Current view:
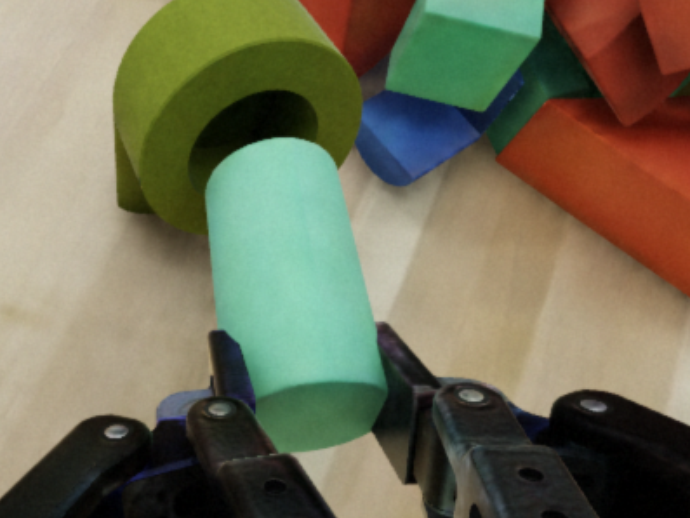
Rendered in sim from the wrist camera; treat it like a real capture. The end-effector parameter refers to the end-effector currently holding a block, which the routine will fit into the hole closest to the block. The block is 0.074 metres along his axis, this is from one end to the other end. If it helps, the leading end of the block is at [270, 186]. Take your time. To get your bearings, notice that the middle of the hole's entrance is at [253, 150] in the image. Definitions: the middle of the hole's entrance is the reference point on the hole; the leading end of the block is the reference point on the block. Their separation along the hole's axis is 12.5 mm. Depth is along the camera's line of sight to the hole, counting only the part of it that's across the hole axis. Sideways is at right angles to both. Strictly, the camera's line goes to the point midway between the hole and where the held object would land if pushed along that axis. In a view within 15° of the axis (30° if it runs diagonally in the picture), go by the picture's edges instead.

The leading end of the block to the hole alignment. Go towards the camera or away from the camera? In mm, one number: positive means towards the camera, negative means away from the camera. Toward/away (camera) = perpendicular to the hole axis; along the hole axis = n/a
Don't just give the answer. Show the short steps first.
Leading end at [270, 186], hole at [253, 150]
Gap along the axis ≈ 12.5 mm
Pushed straight in, it lands at [254, 158]
Its miss has a component of 7.1 px away from the camera
Scale that way ≈ 2.44 px/mm
Offset = 7.1 / 2.44 = 2.9 mm
Final answer: +2.9
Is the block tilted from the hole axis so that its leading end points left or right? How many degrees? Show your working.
Leading end at [270, 186]
50 mm back along its center line: [295, 333]
If it were straight, that would be at [346, 320]
The difference has a component of 50.1 px left
At about 4.2 px/mm, that's 50.1 / 4.2 = 11.9 mm
Its back end leans asin(11.9 / 50) = 14° that way, so its leading end points right
Final answer: 14 degrees right
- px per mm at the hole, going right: 3.5
